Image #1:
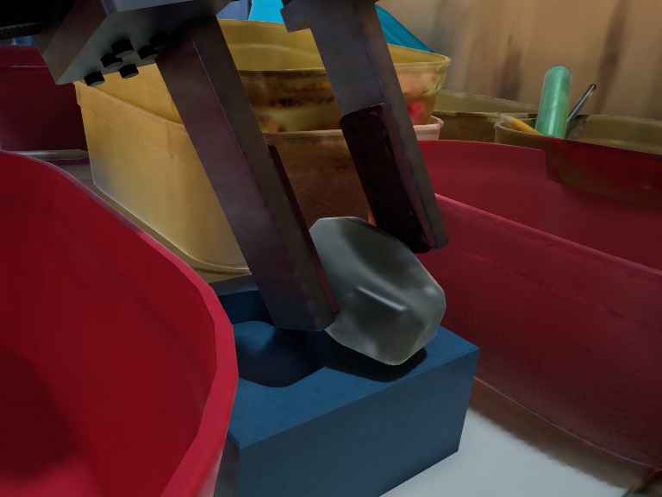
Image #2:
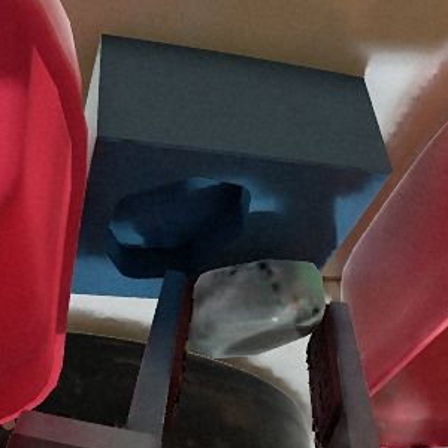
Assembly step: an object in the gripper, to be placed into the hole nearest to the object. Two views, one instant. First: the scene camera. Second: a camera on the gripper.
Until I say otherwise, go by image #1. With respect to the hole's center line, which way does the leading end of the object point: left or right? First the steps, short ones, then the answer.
Leading end at (357, 309)
10 mm back along its center line: (368, 278)
If it were straight, that would be at (361, 274)
The difference has a component of 6.0 px right
At about 3.92 px/mm, that's 6.0 / 3.92 = 1.5 mm
Its rear end leans asin(1.5 / 10) = 9° that way, so its leading end points left
Final answer: left

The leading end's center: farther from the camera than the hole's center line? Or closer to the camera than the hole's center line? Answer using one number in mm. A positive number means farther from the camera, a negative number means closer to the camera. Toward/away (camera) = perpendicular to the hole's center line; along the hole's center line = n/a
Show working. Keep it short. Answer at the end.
Image #1: leading end at (357, 309), hole at (259, 331)
Image #2: leading end at (248, 282), hole at (175, 233)
Let g be the gap along the axis, d the offset away from image #1's camera, and s the offset to the right in image #1
s ≈ 24.7 mm
In image #1 it looks 6.6 mm out along the axis: 0.87 g + 0.49 d - 0.05 s = 6.6
In image #2 it looks 18.7 mm across the axis (right is positive): 0.81 d + 0.59 s = 18.7
Solving: g = 6.1 mm, d = 5.1 mm
Final answer: 5.1

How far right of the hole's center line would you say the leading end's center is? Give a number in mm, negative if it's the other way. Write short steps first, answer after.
Leading end at (357, 309), hole at (259, 331)
Gap along the axis ≈ 6.1 mm
Pushed straight in, it lands at (355, 330)
Its miss has a component of 94.7 px right
Scale that way ≈ 3.83 px/mm
Offset = 94.7 / 3.83 = 24.7 mm
Final answer: 24.7

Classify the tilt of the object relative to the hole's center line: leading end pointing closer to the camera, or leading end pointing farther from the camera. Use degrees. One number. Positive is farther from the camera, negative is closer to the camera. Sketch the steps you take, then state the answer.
Leading end at (357, 309)
10 mm back along its center line: (368, 278)
If it were straight, that would be at (361, 274)
The difference has a component of 2.3 px closer to the camera
At about 1.6 px/mm, that's 2.3 / 1.6 = 1.4 mm
Its rear end leans asin(1.4 / 10) = 8° that way, so its leading end points farther from the camera
Final answer: 8
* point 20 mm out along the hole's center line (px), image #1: (263, 259)
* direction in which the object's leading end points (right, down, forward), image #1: [-0.24, 0.85, 0.47]
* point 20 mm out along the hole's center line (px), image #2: (181, 302)
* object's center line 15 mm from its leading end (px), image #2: (253, 335)
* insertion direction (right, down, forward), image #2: [-0.19, -0.81, 0.56]
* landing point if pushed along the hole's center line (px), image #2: (245, 263)

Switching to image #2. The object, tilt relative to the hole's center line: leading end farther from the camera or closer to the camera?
closer

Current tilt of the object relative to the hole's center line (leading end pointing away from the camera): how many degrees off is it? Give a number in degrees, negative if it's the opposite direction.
-12
